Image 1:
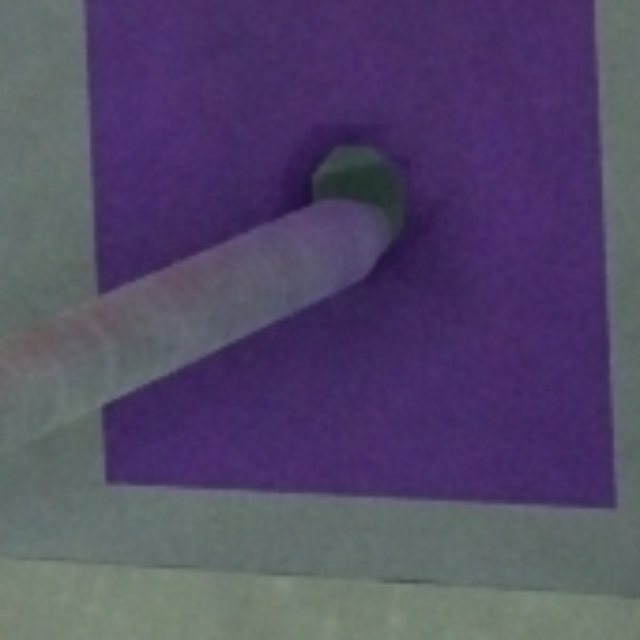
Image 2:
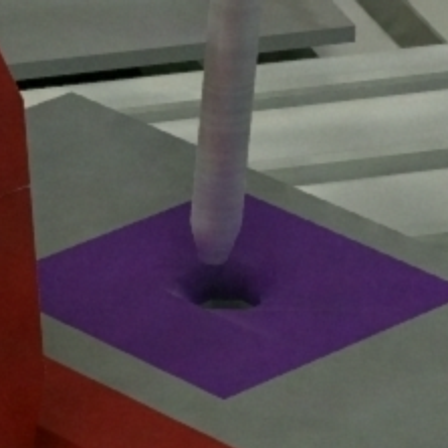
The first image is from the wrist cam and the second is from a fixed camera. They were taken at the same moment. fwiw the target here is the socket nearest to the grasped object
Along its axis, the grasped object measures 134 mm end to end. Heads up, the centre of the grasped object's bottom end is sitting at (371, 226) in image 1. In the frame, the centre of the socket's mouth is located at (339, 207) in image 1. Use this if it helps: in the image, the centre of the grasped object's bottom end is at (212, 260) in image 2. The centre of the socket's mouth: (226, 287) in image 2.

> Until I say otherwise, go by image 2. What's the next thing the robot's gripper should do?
Tilt the grasped object's back end 4 deg left and 4 deg toward the camera, pivoting on its leading end. Move the grasped object 1 mm right and 3 mm toward the camera. Then push it straight in.
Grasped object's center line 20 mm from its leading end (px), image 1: (194, 307)
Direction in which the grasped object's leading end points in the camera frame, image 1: [0.43, -0.12, 0.90]
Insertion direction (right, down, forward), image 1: [0.43, -0.02, 0.90]
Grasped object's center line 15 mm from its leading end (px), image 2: (225, 116)
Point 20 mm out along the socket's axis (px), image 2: (230, 97)
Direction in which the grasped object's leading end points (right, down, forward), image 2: [-0.08, 0.91, 0.41]
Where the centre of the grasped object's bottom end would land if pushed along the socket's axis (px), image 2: (212, 275)
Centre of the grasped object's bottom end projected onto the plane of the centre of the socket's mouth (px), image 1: (383, 223)
